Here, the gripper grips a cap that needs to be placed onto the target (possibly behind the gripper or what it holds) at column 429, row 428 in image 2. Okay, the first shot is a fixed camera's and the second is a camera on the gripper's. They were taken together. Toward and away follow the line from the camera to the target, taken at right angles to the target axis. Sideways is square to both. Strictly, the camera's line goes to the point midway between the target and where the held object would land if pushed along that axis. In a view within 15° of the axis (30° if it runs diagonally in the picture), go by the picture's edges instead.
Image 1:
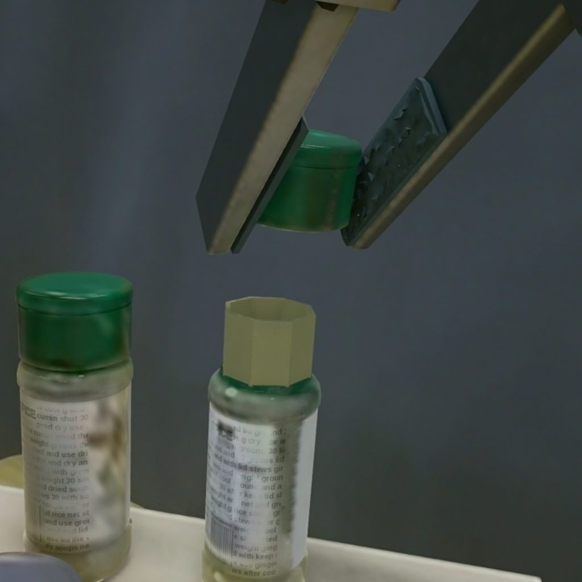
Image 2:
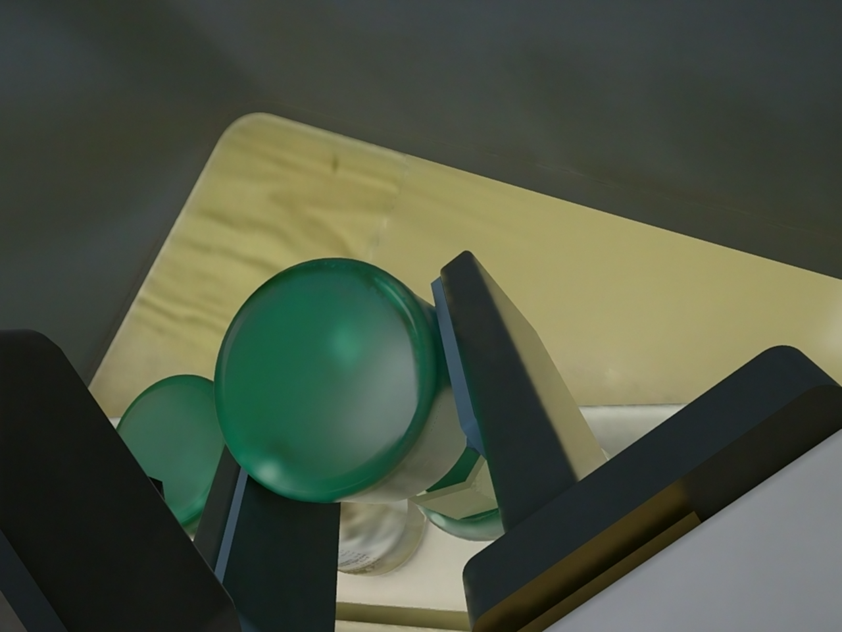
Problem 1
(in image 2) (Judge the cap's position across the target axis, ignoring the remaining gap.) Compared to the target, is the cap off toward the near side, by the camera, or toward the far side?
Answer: Toward the near side, 4.9 mm.
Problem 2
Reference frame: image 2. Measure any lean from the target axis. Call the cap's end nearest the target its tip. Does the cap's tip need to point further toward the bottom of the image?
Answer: Yes
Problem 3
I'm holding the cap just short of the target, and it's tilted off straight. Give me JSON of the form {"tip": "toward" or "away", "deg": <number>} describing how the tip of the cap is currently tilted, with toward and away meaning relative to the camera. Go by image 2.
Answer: {"tip": "away", "deg": 8}
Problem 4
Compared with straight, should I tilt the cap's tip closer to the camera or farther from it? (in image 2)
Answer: Closer to the camera.
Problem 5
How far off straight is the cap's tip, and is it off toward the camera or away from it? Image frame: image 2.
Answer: 8°, away from the camera
